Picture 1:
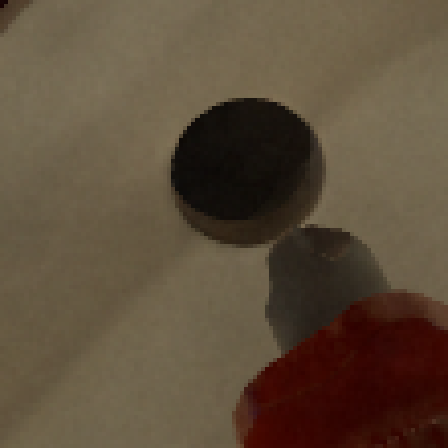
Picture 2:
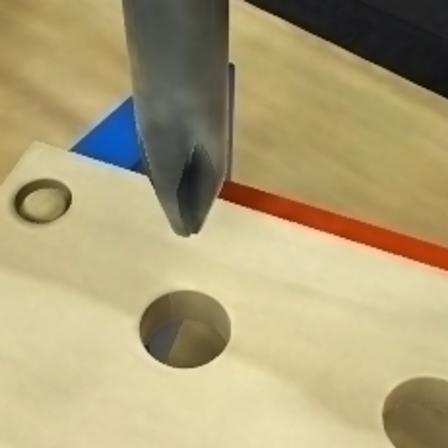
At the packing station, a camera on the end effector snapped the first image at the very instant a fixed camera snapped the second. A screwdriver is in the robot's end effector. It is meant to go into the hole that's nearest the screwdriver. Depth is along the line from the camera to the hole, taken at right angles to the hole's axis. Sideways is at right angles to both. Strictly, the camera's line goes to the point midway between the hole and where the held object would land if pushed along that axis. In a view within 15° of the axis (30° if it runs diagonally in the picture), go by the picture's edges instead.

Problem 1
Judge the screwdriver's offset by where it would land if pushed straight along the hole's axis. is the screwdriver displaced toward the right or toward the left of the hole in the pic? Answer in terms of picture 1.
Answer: toward the right
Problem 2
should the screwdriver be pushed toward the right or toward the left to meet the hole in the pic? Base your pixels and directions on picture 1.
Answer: toward the left
